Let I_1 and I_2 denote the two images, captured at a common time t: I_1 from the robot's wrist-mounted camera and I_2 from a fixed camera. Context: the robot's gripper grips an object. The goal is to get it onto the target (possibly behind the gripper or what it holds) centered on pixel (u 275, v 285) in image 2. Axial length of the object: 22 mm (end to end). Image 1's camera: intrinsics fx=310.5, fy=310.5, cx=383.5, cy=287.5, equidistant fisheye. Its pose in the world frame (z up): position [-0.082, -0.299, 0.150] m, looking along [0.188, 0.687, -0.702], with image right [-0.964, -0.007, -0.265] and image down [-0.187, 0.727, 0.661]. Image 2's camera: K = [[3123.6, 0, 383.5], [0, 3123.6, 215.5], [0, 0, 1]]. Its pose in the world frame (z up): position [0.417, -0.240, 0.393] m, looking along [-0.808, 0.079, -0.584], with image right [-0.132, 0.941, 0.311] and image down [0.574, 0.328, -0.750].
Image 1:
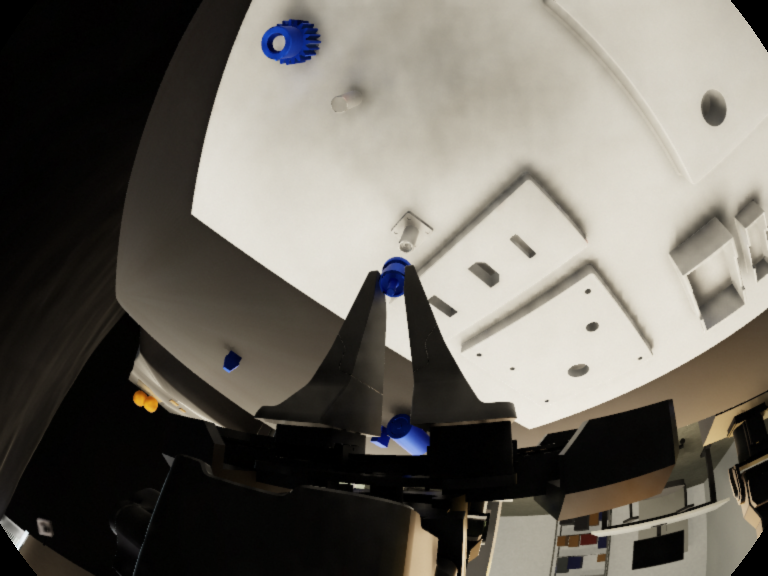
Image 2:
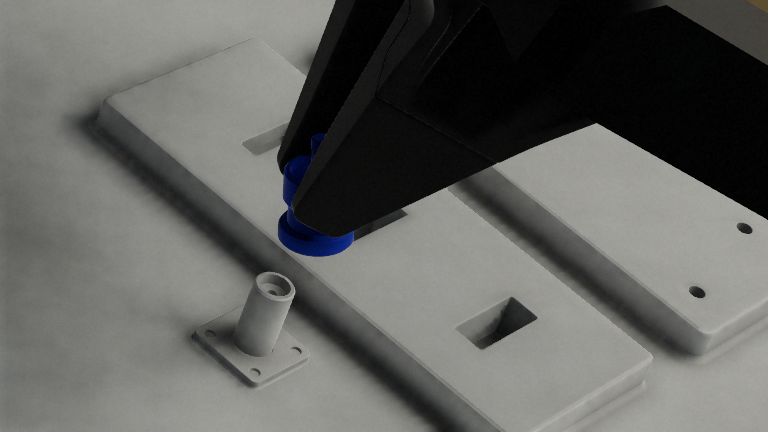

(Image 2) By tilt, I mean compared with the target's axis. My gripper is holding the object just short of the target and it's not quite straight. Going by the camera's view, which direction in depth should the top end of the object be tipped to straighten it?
Toward the camera
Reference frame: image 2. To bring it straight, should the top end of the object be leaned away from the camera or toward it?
Lean it 3 degrees toward the camera.
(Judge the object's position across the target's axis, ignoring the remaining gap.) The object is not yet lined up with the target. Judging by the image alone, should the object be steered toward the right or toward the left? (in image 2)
Toward the left
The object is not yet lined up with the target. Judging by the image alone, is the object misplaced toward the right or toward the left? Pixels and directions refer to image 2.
Toward the right
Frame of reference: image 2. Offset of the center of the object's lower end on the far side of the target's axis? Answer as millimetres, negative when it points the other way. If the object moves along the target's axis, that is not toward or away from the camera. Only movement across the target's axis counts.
-0.2
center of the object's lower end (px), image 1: (397, 270)
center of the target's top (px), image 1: (405, 247)
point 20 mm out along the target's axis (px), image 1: (396, 272)
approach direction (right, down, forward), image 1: [0.27, -0.66, 0.70]
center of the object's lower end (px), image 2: (315, 237)
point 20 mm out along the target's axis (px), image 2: (306, 207)
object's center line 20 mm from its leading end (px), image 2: (320, 147)
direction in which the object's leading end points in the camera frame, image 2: [-0.06, 0.85, 0.52]
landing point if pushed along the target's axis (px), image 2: (293, 293)
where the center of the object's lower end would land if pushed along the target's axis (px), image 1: (404, 253)
